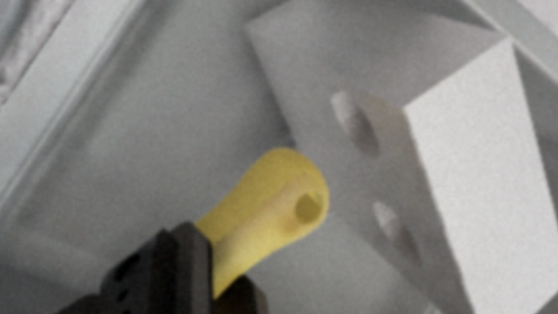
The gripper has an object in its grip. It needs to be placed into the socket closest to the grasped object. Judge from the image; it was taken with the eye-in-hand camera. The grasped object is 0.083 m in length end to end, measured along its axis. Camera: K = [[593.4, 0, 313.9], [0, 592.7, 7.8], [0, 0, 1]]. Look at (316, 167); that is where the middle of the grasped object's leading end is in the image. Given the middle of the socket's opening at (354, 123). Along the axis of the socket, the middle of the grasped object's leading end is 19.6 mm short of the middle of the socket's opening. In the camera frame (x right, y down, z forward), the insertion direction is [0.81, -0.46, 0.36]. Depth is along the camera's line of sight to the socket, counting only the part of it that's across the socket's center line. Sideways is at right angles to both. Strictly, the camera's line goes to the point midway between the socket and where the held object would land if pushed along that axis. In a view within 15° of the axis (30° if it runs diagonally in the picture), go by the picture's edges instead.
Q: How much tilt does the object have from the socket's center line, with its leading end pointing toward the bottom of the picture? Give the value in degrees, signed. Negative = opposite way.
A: -5
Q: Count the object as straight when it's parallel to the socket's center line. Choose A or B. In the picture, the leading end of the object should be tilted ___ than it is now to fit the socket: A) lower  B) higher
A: A
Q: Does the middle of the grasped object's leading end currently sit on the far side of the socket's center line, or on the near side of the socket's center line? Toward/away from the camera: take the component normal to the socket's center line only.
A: near side
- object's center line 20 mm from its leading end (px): (255, 218)
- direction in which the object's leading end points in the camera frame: [0.77, -0.56, 0.30]
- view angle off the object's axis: 82 degrees
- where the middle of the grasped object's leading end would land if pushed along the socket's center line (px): (374, 128)
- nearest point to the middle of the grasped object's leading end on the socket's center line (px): (299, 159)
